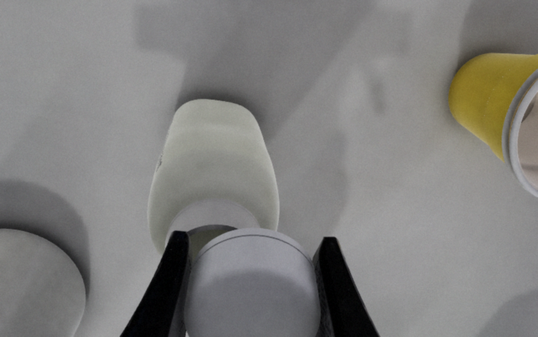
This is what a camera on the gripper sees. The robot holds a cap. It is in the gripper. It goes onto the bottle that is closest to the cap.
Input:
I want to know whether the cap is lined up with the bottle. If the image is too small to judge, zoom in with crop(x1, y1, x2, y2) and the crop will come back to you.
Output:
crop(120, 57, 400, 337)
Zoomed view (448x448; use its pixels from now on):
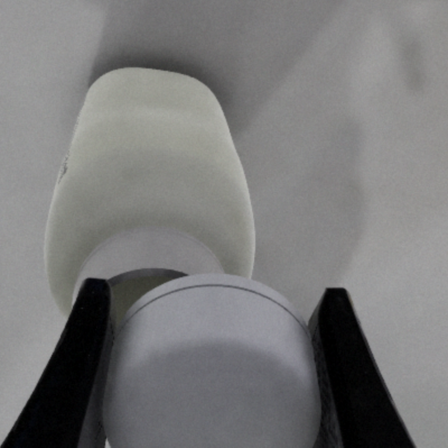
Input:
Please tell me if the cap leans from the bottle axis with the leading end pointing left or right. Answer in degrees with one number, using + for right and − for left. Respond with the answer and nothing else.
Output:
5.2
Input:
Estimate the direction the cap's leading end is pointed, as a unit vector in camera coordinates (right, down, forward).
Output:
[-0.03, -0.44, 0.90]
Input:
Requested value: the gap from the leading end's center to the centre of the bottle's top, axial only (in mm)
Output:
6.0
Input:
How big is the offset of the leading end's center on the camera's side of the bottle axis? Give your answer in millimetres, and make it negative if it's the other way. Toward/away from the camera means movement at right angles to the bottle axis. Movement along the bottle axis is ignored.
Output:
-0.9
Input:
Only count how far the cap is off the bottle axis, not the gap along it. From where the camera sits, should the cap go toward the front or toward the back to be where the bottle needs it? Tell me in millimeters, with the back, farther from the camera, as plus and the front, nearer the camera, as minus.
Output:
-0.9 mm
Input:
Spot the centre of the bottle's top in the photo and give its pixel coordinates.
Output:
(152, 343)
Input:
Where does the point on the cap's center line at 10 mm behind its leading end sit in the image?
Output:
(212, 394)
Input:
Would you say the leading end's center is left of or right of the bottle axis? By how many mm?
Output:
11.6 mm right
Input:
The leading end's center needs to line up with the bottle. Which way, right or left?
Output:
Left
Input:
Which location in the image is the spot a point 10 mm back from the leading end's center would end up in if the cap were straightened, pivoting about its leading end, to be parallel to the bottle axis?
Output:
(217, 389)
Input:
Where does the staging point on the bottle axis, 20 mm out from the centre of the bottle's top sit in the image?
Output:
(153, 406)
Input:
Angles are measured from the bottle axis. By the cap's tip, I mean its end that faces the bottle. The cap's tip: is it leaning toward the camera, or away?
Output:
toward
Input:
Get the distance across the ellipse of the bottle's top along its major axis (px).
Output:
168
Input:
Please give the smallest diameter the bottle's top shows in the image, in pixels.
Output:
144
